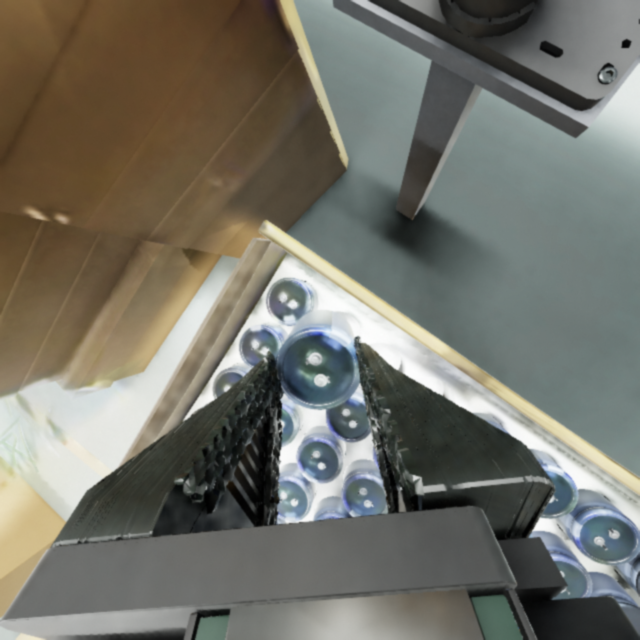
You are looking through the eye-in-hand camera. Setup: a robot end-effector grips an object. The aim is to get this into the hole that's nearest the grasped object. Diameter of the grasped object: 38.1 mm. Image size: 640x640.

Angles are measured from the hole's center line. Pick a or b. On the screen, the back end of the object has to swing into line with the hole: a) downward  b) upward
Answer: b
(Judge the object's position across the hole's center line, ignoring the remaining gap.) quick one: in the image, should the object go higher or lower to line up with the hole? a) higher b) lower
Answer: b
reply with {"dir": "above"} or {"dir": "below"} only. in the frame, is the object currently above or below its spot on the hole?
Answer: {"dir": "above"}
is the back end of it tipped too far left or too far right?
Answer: right
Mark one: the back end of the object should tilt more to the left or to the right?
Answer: left
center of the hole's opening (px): [337, 334]
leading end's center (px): [322, 339]
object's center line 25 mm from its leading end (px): [321, 352]
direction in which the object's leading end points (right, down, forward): [0.05, -0.19, 0.98]
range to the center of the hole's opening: 22.7 cm
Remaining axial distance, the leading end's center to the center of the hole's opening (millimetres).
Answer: Unclear from nearly end-on: roughly 43 to 66 mm. A side view would help.
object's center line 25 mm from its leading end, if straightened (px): [314, 345]
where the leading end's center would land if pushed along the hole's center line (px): [336, 330]
